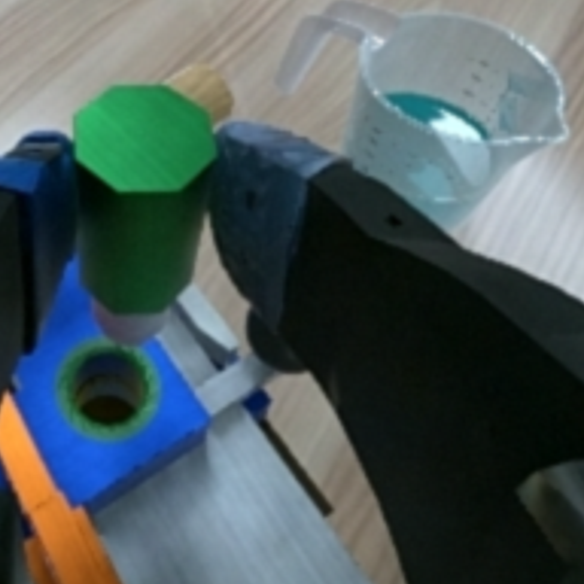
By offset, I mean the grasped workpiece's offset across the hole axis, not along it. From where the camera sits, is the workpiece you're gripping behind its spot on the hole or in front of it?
Behind

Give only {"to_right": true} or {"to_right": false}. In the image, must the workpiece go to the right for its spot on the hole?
{"to_right": false}
